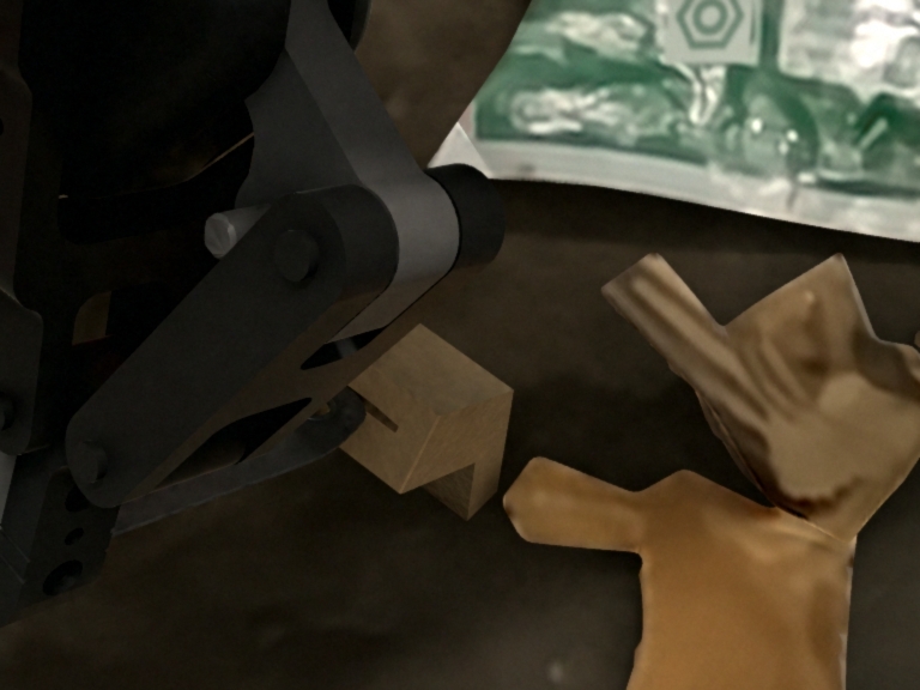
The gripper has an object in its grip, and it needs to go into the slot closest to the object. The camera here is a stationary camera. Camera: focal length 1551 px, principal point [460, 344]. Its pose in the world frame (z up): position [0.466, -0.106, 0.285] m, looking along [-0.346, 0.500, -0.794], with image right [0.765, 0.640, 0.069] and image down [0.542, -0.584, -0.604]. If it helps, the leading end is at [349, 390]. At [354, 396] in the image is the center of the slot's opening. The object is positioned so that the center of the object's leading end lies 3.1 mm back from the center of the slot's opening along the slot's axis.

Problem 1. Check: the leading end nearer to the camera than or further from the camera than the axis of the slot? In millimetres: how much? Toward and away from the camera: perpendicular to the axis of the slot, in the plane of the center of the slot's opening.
Nearer, 1.5 mm
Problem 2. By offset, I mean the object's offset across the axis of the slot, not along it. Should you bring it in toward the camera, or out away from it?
Out away from it
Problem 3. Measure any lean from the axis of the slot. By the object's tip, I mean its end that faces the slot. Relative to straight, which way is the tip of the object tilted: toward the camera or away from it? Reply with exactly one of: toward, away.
toward
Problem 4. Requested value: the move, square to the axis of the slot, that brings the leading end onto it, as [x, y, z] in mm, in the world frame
[-0.1, -1.1, -1.6]
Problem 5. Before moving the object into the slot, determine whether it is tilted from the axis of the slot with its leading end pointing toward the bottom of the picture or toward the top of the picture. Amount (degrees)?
Up, 1.4 degrees
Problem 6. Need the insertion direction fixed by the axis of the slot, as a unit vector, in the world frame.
[0.00, 0.82, -0.57]
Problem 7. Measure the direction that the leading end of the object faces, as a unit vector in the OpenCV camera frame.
[0.64, -0.21, 0.74]
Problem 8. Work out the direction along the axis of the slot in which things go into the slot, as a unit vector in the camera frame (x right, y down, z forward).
[0.49, -0.14, 0.86]
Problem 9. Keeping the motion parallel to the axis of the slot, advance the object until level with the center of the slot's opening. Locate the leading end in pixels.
[358, 388]
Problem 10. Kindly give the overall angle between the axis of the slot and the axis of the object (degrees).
12.2 degrees
